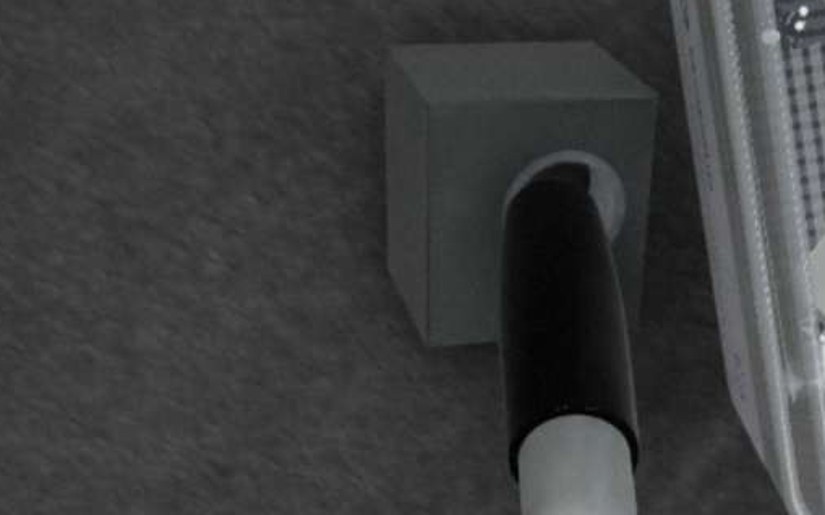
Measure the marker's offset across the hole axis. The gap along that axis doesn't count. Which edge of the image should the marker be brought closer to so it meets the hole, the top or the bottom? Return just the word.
bottom
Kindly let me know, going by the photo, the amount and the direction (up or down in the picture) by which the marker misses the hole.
Up, 5.2 mm
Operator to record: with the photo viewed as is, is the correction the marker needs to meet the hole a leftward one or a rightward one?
Rightward
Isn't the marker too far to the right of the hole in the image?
No
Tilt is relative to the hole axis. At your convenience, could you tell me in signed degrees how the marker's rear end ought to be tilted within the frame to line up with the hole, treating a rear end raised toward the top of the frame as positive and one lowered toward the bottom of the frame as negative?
+7°
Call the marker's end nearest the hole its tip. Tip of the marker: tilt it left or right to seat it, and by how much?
Left by 14°
